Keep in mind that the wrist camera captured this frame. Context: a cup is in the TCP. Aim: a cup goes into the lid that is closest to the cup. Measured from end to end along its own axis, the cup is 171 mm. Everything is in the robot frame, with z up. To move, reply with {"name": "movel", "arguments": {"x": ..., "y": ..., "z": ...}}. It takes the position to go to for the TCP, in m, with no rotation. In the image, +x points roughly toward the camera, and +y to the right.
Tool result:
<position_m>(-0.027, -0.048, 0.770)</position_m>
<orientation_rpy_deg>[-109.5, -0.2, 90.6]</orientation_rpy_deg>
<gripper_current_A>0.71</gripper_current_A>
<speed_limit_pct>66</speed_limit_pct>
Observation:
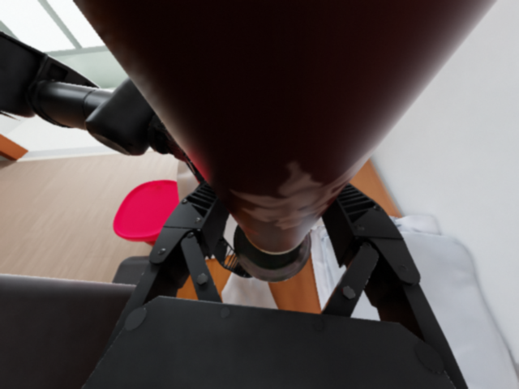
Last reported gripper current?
0.71 A

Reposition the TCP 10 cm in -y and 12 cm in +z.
{"name": "movel", "arguments": {"x": -0.027, "y": -0.148, "z": 0.890}}

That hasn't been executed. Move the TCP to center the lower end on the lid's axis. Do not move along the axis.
{"name": "movel", "arguments": {"x": -0.019, "y": -0.051, "z": 0.770}}
